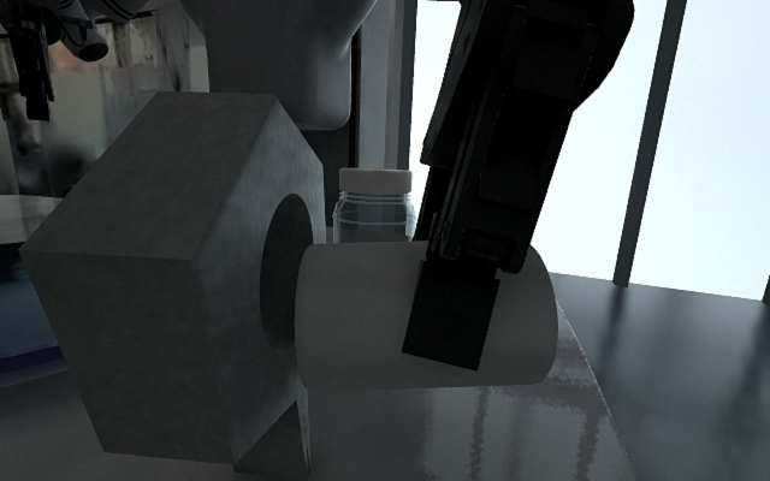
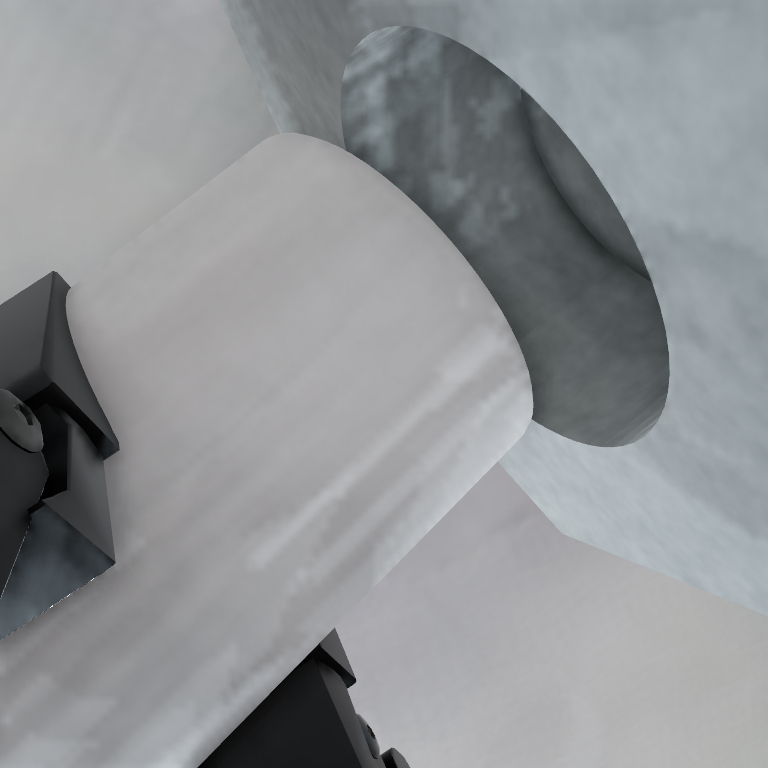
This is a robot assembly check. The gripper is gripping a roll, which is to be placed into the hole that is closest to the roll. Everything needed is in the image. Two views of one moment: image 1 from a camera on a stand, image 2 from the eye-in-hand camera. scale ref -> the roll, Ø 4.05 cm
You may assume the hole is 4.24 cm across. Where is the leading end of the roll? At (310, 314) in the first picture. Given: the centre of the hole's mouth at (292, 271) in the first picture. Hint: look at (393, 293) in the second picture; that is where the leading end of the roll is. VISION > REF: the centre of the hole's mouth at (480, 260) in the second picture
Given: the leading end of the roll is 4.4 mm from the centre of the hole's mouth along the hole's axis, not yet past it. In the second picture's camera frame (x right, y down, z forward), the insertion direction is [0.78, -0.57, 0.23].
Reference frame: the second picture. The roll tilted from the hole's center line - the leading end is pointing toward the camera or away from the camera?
away
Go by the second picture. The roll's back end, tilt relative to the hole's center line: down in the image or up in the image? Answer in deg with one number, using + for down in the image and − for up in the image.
6
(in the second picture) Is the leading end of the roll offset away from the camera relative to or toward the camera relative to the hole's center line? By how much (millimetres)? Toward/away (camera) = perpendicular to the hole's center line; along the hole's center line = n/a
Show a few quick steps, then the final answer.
The second picture: leading end at (393, 293), hole at (480, 260)
The first picture: leading end at (310, 314), hole at (292, 271)
Let g be the gap along the axis, d the offset away from the second picture's camera, and s the offset downward in the second picture
s ≈ -2.2 mm
In the second picture it looks 9.5 mm out along the axis: 0.91 g + 0.42 d + 0.01 s = 9.5
In the first picture it looks 12.0 mm across the axis (down is positive): 0.82 d - 0.57 s = 12.0
Solving: g = 4.4 mm, d = 13.1 mm
=> 13.1 mm away
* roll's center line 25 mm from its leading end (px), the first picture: (397, 312)
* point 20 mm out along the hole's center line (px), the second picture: (303, 385)
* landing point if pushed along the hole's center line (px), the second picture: (425, 271)
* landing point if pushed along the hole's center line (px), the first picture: (295, 313)
